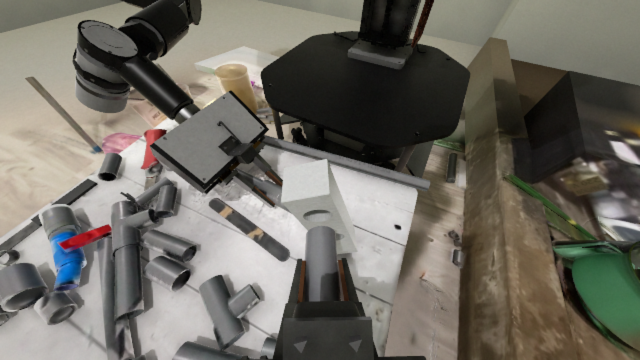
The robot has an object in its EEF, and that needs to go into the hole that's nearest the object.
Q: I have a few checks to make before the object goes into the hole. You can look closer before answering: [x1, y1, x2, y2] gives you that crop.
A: [220, 190, 370, 340]
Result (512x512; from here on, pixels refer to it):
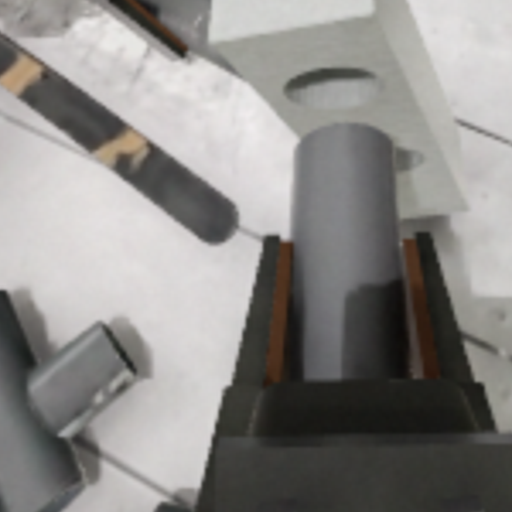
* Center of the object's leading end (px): (344, 152)
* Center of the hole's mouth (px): (334, 89)
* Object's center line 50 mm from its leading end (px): (350, 342)
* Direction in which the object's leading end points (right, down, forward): [-0.02, -0.63, 0.78]
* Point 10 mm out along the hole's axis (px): (335, 122)
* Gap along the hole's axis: 1.76 cm
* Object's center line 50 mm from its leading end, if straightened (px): (352, 358)
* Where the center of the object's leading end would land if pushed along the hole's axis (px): (342, 94)
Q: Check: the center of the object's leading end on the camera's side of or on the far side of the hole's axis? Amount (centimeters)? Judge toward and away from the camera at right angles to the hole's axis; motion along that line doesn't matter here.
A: Unclear from this view: somewhere between 0.20 cm to the far side and 1.20 cm to the far side. I'd look again from closer, or from another side.
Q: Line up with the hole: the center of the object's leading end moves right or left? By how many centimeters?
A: Left, 0.22 cm
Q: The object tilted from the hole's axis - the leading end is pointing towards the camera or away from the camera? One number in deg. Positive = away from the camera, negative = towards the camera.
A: 15
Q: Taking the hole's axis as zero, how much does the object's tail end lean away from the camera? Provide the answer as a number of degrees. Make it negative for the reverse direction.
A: -15
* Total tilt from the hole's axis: 15 degrees
